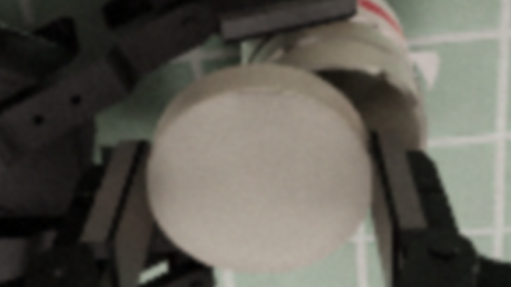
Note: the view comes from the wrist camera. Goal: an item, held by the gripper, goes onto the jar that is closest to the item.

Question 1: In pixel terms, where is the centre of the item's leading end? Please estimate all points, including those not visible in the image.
(260, 156)
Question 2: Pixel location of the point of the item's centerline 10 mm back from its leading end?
(260, 184)
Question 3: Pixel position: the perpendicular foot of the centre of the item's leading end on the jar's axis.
(336, 145)
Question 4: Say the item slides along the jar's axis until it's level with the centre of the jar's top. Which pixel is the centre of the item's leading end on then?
(260, 151)
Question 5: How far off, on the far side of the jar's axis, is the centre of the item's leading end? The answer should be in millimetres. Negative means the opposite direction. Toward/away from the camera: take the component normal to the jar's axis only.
+1.7
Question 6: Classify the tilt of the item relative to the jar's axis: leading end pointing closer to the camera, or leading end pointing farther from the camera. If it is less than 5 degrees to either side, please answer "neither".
neither
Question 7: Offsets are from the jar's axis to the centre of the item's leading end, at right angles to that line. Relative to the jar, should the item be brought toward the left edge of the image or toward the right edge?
It should be brought toward the right edge.
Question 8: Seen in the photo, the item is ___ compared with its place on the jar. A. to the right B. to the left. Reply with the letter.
B
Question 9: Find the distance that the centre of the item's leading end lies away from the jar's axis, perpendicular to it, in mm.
18.7 mm
